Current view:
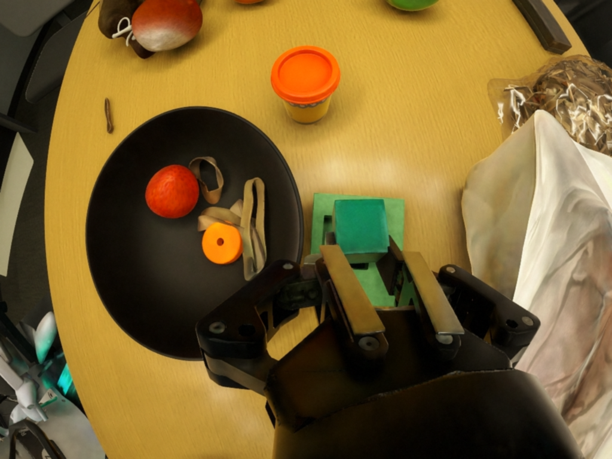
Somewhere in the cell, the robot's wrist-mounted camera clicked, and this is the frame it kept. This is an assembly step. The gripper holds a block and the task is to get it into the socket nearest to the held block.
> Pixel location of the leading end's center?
(355, 238)
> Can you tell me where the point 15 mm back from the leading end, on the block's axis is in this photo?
(359, 230)
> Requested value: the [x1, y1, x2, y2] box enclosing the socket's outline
[320, 214, 371, 270]
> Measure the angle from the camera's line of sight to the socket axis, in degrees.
6
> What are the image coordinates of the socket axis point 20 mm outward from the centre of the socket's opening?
(349, 241)
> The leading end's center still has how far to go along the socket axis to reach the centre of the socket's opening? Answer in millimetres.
Can't tell exactly when looking along the axis: about 4 to 24 mm. A look from the side would settle it.
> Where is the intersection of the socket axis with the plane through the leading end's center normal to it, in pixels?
(347, 242)
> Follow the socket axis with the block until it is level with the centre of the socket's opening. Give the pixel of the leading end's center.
(354, 238)
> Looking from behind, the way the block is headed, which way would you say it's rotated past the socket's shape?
Counterclockwise.
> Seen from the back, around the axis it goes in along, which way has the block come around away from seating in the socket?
Counterclockwise
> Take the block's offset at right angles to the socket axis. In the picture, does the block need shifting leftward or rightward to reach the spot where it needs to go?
It needs shifting leftward.
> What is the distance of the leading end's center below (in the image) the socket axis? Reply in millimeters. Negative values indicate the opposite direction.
-3
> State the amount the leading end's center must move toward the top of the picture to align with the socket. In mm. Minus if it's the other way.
-3
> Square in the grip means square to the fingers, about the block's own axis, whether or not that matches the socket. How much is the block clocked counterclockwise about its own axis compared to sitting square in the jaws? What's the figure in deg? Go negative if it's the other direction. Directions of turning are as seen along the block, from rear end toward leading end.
3
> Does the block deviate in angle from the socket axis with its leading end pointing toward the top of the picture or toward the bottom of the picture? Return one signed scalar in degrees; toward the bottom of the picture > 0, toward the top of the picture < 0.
16
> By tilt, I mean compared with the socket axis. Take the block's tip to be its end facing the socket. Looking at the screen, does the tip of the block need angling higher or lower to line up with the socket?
Higher
